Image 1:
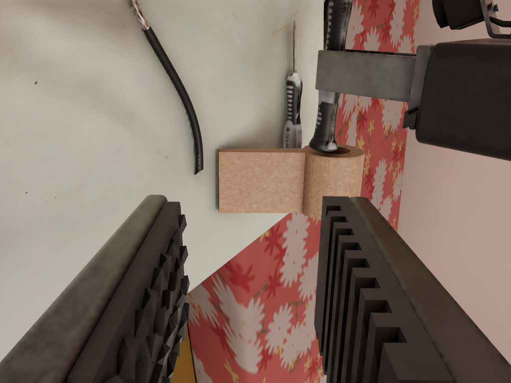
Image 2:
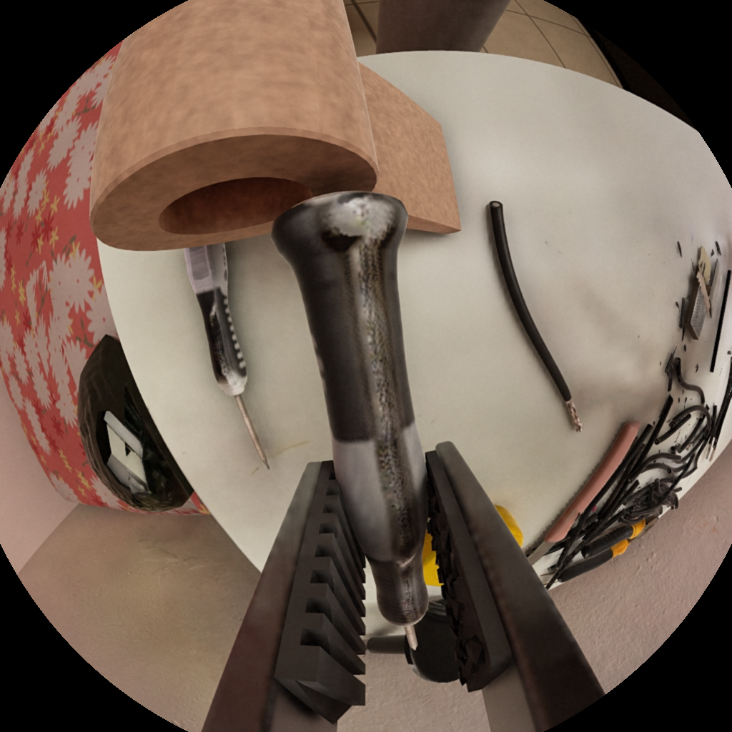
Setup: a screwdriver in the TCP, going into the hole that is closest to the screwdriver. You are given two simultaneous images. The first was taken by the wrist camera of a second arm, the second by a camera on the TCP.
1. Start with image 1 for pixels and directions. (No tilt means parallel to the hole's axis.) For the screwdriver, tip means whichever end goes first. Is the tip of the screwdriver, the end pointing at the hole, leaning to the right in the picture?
No

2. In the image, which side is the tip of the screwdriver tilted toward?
Left

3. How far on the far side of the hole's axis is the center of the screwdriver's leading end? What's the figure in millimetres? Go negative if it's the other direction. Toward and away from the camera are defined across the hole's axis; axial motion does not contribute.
-13.5

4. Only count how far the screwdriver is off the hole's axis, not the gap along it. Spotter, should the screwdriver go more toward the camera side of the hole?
No

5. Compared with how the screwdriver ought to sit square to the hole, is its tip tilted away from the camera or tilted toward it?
Away from the camera
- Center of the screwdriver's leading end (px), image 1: (322, 148)
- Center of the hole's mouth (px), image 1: (333, 150)
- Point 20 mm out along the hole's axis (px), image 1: (335, 122)
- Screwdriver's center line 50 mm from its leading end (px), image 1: (331, 73)
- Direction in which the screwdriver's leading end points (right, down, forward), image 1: [-0.06, 0.92, 0.38]
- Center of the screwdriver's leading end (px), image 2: (336, 210)
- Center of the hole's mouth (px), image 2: (235, 210)
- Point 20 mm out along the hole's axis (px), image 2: (255, 335)
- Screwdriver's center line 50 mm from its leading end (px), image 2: (386, 502)
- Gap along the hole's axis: 3.6 mm
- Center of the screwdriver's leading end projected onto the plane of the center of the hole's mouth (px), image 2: (333, 188)
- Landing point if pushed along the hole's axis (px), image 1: (322, 153)

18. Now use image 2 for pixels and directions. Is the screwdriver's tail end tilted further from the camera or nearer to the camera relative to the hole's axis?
Nearer
